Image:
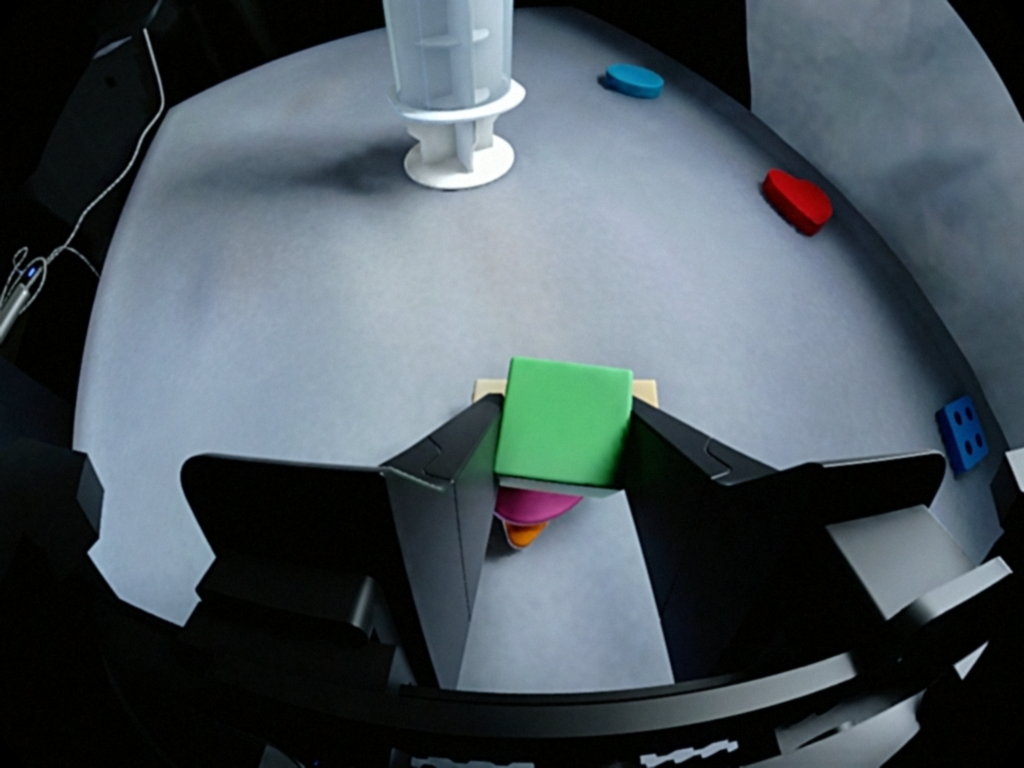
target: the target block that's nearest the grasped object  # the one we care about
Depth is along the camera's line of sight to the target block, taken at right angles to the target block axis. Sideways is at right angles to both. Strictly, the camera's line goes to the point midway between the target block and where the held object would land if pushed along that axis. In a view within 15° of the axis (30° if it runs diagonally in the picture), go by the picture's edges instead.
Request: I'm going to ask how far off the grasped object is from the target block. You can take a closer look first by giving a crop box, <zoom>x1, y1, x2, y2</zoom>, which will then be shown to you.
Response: <zoom>360, 290, 790, 720</zoom>
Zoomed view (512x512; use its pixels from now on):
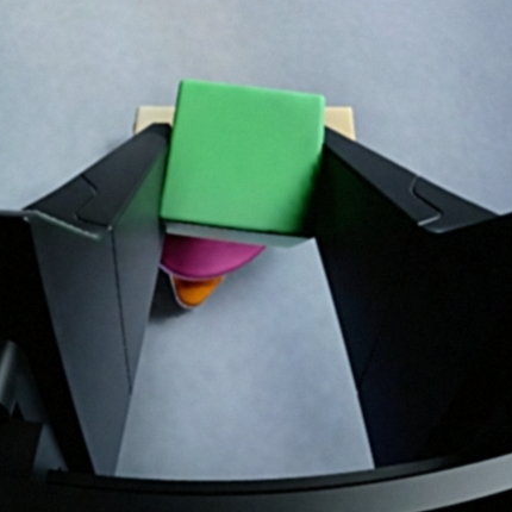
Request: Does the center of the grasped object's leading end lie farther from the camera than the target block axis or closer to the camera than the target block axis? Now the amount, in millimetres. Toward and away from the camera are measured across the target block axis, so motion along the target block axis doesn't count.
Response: 11.7 mm closer
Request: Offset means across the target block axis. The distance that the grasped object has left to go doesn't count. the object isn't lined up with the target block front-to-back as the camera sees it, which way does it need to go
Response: back, away from the camera
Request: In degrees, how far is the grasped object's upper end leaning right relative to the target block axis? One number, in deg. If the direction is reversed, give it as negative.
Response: 0
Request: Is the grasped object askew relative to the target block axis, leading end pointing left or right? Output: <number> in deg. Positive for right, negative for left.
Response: 0
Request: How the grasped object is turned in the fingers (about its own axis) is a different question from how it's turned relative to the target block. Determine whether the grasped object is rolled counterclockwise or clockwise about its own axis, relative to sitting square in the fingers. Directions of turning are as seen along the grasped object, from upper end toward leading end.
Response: clockwise
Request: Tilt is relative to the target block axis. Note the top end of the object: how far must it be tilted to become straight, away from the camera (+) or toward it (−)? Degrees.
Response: 8°
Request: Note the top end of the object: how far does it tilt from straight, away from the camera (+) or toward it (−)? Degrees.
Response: -8°
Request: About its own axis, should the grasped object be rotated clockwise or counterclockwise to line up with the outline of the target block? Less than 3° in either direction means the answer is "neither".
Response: counterclockwise
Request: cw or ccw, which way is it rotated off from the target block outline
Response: cw
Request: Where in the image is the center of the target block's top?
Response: (246, 145)
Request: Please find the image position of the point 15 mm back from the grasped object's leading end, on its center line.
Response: (240, 168)
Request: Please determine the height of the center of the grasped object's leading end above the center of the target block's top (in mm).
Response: 3.7
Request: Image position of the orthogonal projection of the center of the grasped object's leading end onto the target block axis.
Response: (248, 139)
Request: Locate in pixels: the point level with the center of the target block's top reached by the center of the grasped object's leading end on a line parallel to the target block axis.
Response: (234, 187)
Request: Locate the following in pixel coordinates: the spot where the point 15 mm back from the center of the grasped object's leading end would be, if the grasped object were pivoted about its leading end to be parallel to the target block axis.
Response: (244, 159)
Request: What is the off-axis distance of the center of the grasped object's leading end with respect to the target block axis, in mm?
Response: 11.7
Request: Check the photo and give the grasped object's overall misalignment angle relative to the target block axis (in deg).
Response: 8
